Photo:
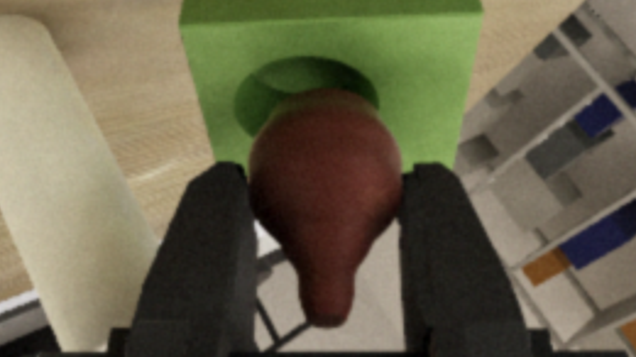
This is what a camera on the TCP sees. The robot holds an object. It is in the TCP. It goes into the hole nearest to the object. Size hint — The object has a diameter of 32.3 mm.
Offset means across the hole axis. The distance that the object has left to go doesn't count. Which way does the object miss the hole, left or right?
right
